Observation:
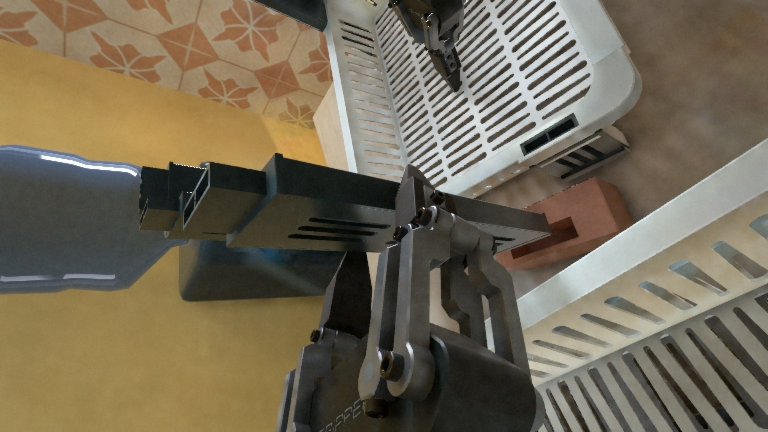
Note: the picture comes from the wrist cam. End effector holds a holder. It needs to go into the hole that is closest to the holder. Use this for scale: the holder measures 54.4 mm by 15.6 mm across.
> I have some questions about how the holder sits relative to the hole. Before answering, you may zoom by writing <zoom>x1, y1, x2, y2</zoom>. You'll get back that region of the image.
<zoom>290, 50, 670, 430</zoom>
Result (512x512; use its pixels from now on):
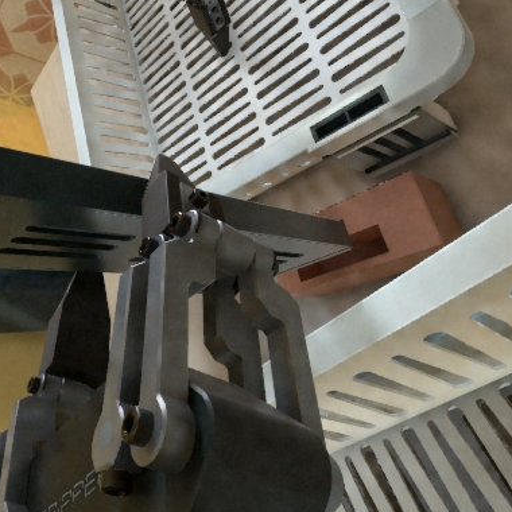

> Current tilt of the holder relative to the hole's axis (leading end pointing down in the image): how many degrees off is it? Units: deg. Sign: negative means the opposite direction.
0

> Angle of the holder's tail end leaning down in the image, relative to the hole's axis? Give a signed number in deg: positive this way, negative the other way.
0

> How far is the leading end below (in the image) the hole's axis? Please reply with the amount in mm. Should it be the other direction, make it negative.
0.7

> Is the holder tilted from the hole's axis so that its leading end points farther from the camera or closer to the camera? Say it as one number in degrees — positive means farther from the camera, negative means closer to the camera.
1

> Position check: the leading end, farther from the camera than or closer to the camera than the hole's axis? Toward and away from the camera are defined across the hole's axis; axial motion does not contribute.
farther

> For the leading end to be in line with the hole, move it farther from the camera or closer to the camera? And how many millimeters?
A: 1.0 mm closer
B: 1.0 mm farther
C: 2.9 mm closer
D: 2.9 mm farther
C
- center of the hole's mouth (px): [337, 254]
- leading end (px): [318, 253]
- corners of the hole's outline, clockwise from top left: [293, 257], [377, 223], [389, 251], [300, 282]
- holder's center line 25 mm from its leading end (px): [294, 250]
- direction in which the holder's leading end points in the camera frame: [0.77, 0.10, 0.63]
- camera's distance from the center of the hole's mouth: 30.3 cm
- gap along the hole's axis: 16.6 mm
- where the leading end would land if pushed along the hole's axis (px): [332, 255]
